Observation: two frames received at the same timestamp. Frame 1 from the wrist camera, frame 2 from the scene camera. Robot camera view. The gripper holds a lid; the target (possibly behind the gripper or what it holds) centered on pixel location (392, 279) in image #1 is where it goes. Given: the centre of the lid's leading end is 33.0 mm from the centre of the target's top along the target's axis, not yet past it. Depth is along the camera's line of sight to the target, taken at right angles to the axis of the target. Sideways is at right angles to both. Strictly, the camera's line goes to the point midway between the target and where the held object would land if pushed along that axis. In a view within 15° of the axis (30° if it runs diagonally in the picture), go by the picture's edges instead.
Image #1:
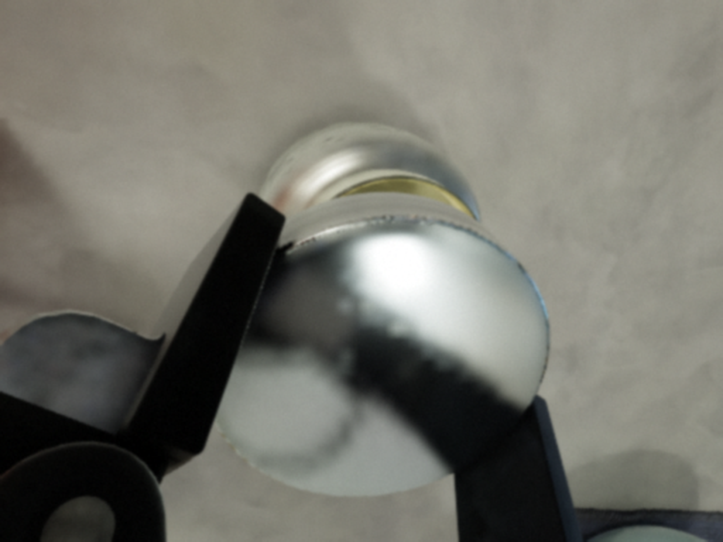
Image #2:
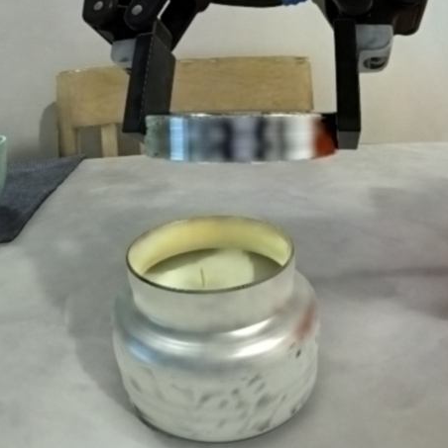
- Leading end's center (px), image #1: (373, 341)
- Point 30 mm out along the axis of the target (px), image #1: (427, 332)
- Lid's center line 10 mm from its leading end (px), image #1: (382, 372)
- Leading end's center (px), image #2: (241, 149)
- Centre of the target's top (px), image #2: (209, 246)
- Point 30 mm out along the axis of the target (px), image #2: (204, 163)
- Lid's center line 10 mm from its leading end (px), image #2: (240, 119)
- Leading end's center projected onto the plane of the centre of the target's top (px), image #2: (244, 240)
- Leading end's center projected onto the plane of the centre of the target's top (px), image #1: (347, 279)

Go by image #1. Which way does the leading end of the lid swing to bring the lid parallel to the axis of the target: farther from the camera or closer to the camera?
Farther

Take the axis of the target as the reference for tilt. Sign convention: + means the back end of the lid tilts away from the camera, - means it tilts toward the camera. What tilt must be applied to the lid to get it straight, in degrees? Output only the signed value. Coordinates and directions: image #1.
-2

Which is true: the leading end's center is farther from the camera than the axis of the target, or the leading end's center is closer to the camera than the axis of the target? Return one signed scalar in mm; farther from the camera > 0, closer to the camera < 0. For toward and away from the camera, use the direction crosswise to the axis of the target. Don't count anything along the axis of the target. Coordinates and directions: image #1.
-6.7

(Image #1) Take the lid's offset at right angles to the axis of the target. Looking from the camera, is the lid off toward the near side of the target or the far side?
Near side

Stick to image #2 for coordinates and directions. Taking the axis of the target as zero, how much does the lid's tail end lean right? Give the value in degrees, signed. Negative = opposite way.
1

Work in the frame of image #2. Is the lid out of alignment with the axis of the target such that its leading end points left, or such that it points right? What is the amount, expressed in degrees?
1 degree left
